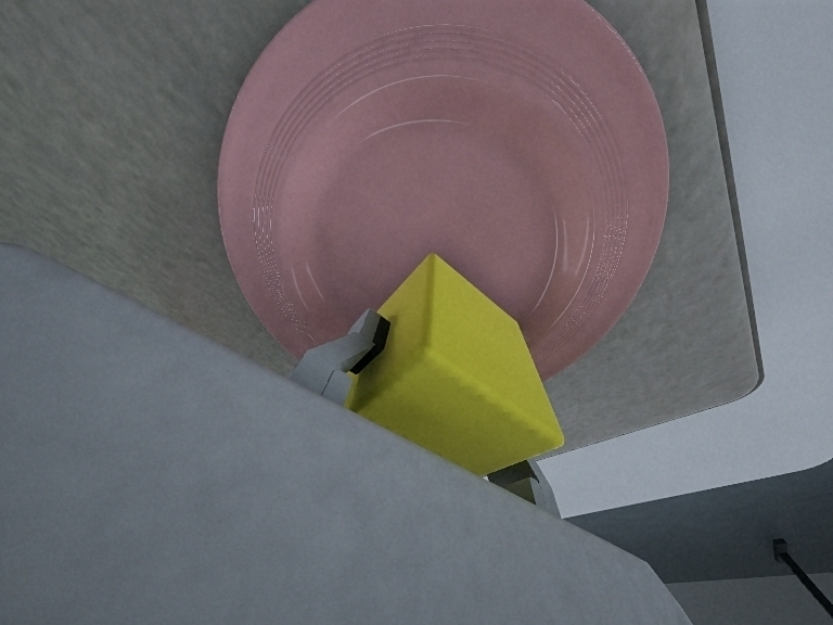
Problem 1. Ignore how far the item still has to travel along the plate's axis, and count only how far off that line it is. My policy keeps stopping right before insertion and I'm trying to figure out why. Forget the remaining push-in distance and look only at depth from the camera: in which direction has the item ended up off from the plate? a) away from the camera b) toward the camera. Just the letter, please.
a
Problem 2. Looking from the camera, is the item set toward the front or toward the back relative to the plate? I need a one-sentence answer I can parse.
It is set toward the back.
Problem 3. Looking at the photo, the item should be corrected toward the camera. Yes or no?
Yes
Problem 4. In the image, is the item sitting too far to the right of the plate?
Yes
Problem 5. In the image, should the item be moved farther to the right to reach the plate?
No
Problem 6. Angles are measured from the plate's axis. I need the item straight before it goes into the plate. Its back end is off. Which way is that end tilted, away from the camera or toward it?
Away from the camera.
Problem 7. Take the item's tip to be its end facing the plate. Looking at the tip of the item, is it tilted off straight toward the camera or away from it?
Toward
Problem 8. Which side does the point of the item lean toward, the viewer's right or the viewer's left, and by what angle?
The viewer's right, 2.1°
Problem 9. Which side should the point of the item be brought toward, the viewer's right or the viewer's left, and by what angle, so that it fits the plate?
The viewer's left, 2.1°
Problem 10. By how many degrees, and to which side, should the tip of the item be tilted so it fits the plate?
2.1° to the left
